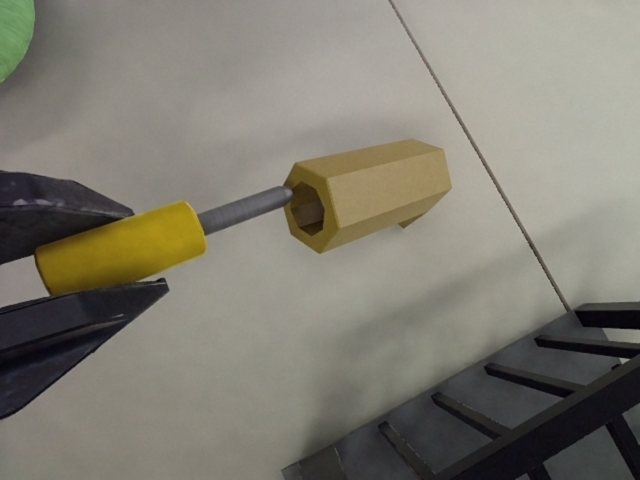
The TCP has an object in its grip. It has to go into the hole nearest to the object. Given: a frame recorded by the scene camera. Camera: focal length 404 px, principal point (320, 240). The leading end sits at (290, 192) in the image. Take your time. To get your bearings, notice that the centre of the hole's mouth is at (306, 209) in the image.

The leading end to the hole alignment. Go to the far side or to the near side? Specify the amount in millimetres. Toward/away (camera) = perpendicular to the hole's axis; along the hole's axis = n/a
1.7 mm to the near side

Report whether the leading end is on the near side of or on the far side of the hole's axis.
Far side

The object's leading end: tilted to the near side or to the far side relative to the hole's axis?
Near side

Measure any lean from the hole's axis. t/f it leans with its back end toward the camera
false

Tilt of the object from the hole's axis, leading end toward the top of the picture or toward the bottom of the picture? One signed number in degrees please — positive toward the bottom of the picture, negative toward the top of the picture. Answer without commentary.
-5

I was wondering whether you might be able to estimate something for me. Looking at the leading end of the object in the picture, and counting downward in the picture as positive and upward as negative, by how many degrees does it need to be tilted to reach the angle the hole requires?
+5°

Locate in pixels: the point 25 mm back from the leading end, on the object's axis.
(207, 222)

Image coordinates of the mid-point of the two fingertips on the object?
(146, 254)

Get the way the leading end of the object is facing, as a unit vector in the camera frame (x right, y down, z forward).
[0.83, -0.36, 0.43]

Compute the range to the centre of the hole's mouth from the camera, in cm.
11.6 cm

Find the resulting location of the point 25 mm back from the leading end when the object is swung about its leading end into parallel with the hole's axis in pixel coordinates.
(210, 213)

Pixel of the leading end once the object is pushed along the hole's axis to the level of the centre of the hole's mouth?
(297, 190)
